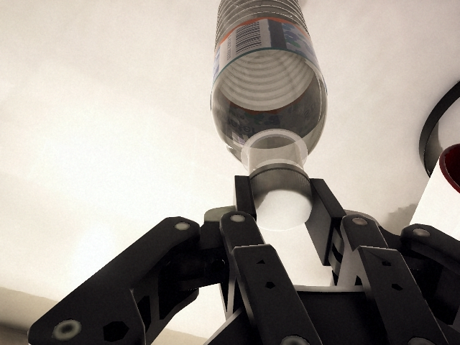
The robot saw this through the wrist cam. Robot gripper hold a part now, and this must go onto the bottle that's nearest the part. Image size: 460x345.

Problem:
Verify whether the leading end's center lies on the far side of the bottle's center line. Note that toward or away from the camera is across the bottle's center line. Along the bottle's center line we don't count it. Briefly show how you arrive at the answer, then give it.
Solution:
Leading end at (277, 187), bottle at (274, 157)
Gap along the axis ≈ 15.0 mm
Pushed straight on, it lands at (274, 164)
Its miss has a component of 7.5 px away from the camera
Scale that way ≈ 1.51 px/mm
Offset = 7.5 / 1.51 = 5.0 mm
=> yes

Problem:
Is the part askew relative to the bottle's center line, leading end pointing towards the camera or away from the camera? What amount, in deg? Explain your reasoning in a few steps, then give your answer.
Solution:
Leading end at (277, 187)
10 mm back along its center line: (278, 203)
If it were straight, that would be at (278, 203)
The difference has a component of 0.1 px towards the camera
At about 1.48 px/mm, that's 0.1 / 1.48 = 0.1 mm
Its back end leans asin(0.1 / 10) = 1° that way, so its leading end points away from the camera
=> away, 1°

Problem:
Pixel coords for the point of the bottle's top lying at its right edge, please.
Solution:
(308, 153)

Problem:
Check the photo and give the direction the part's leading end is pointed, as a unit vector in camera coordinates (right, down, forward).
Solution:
[0.02, -0.69, 0.72]

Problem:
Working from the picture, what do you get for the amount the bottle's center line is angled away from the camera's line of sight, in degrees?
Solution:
42°

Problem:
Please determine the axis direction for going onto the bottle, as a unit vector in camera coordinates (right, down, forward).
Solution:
[0.01, -0.70, 0.72]
